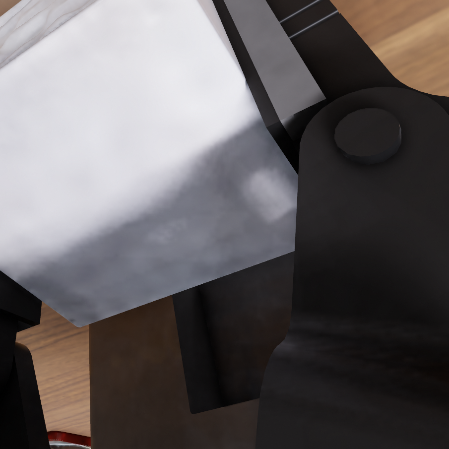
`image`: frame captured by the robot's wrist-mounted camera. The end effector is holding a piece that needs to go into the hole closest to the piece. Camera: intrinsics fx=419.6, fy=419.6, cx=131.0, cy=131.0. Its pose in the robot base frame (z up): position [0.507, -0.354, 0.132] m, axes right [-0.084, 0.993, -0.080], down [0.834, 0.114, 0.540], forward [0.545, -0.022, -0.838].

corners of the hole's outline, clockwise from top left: [161, 226], [326, 151], [437, 354], [190, 414]
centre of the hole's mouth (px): [263, 274]
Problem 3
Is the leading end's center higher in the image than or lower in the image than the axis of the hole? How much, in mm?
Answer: higher, 9.8 mm
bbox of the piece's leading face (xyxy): [80, 81, 342, 331]
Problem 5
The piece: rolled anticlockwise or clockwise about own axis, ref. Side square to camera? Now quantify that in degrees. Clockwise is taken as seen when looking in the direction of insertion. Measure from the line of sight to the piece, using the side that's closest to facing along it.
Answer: clockwise, 24°
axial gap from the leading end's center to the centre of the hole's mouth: 31.8 mm
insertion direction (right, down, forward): [0.59, 0.53, 0.62]
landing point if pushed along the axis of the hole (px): [243, 242]
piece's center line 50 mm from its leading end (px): [37, 20]
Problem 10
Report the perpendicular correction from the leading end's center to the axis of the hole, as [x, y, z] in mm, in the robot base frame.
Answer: [0.4, 3.8, 9.7]
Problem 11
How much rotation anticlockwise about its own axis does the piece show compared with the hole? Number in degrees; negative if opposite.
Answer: 0
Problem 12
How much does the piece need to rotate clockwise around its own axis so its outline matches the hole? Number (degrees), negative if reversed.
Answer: 0
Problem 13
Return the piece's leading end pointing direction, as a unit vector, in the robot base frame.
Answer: [0.77, 0.64, -0.07]
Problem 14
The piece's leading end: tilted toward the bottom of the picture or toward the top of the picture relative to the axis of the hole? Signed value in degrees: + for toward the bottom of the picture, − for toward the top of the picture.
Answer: 12
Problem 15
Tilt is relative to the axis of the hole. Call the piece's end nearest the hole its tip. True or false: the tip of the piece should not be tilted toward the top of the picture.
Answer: False
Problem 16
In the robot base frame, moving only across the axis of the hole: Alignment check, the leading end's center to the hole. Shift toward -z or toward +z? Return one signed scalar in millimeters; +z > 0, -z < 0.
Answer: 9.7
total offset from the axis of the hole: 10.5 mm
